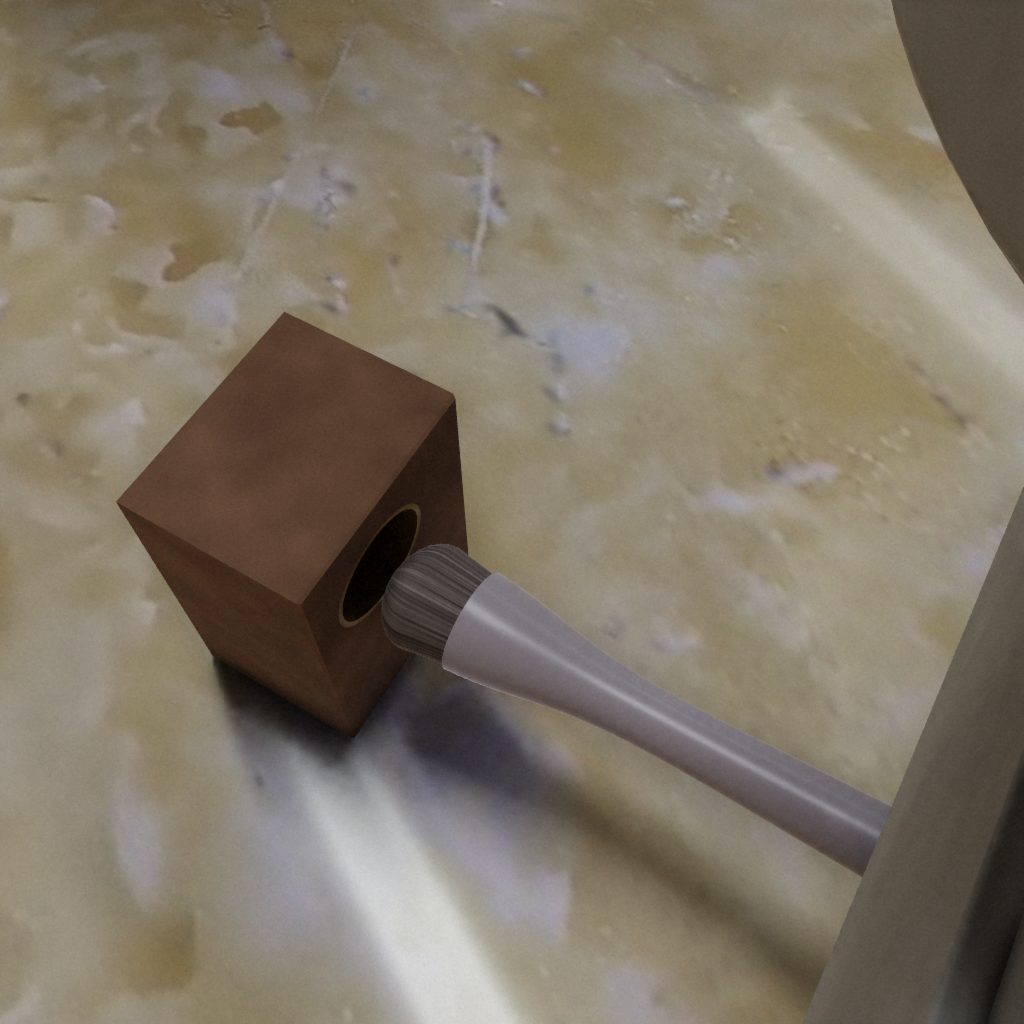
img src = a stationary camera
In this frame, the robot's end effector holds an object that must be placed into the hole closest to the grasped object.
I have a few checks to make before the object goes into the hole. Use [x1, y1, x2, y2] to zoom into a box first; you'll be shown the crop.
[250, 360, 720, 830]
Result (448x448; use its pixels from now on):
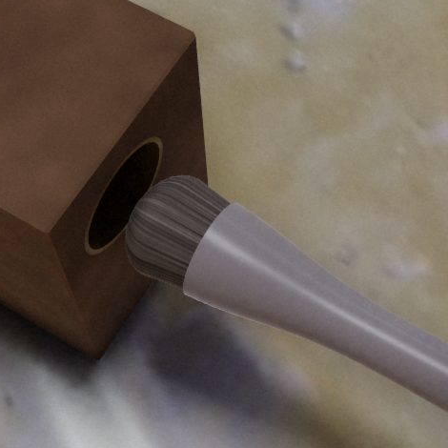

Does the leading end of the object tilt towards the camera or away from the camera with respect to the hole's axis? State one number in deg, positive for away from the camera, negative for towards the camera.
1

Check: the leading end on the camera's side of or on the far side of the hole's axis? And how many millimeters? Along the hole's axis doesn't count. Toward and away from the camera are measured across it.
2 mm to the far side

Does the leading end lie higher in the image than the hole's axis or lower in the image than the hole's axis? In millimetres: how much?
1 mm lower

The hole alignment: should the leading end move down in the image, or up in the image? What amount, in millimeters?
1 mm up
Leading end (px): (138, 208)
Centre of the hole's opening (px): (125, 195)
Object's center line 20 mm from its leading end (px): (250, 269)
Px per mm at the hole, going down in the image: 6.6
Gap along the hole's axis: 2 mm
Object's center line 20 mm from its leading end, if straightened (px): (251, 269)
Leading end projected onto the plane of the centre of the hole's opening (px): (125, 201)
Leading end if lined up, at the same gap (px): (137, 202)
